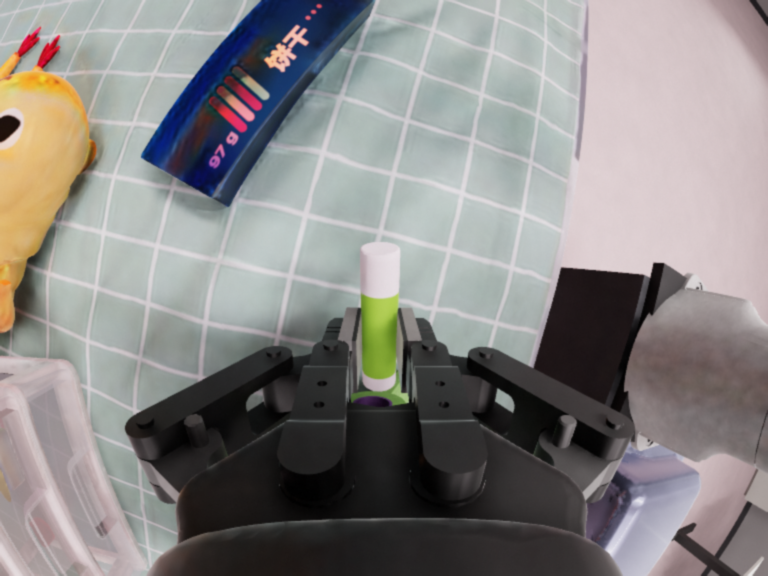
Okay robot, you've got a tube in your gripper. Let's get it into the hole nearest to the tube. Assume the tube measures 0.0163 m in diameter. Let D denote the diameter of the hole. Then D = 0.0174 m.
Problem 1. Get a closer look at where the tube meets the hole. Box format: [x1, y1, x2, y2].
[290, 250, 500, 460]
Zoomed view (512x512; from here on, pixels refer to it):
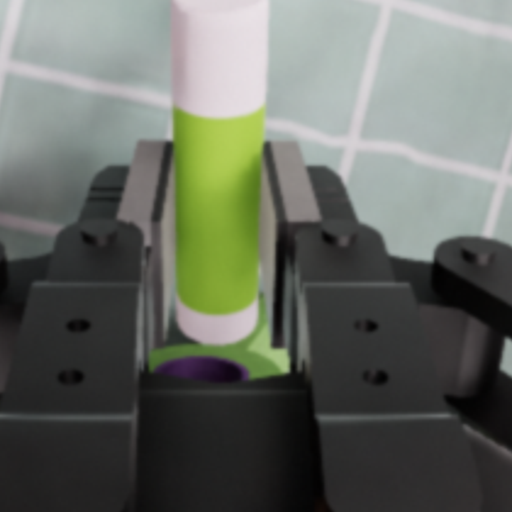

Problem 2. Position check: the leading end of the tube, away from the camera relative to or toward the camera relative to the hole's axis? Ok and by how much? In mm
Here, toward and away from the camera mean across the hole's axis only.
Away, 1.7 mm

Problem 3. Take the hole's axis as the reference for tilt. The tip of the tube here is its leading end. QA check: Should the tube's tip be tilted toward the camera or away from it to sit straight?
The tip should be tilted 20° toward the camera.

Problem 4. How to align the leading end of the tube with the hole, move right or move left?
Left

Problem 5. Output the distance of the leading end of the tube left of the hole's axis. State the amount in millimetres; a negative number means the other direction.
-3.4
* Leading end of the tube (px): [217, 320]
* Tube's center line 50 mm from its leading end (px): [218, 101]
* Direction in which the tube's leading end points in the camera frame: [-0.01, 0.90, 0.44]
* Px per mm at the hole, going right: 4.8
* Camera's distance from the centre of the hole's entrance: 18.2 cm
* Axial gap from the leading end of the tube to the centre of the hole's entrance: 11.5 mm
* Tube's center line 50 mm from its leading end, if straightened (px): [218, 75]
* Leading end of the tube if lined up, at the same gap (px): [200, 323]
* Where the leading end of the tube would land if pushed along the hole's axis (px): [216, 371]
